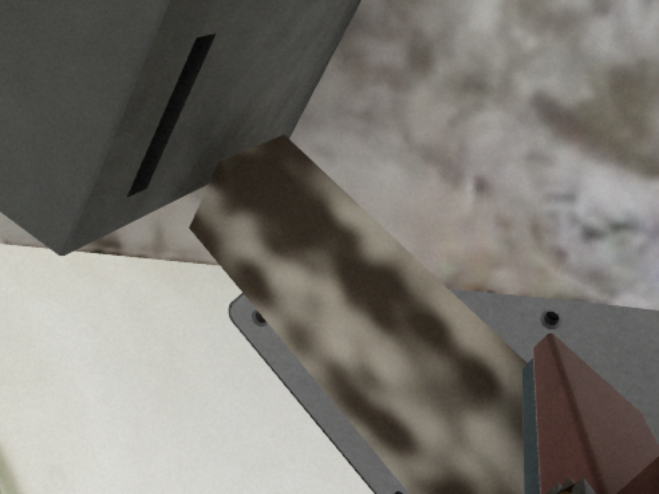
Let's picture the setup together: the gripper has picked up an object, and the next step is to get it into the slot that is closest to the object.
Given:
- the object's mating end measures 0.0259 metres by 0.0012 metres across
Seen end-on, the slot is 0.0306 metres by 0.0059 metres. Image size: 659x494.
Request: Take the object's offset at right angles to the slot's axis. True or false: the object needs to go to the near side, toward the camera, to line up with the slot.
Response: True

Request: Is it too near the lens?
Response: No

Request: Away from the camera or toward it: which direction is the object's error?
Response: Away from the camera.

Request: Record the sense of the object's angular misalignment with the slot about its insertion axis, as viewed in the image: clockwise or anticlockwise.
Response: clockwise

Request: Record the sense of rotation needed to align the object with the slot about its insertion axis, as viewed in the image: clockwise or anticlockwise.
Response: anticlockwise

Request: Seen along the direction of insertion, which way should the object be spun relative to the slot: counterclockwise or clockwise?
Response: It should be spun counterclockwise.

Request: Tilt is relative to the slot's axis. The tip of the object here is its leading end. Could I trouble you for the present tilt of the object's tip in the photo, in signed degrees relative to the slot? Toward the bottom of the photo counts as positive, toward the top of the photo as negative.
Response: -10.5°

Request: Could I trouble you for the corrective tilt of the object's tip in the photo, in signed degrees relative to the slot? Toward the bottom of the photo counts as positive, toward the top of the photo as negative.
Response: +10.5°

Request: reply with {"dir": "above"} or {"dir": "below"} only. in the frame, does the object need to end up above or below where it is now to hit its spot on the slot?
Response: {"dir": "above"}

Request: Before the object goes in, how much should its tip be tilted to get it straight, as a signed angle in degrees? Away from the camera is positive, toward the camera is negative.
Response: -5.8°
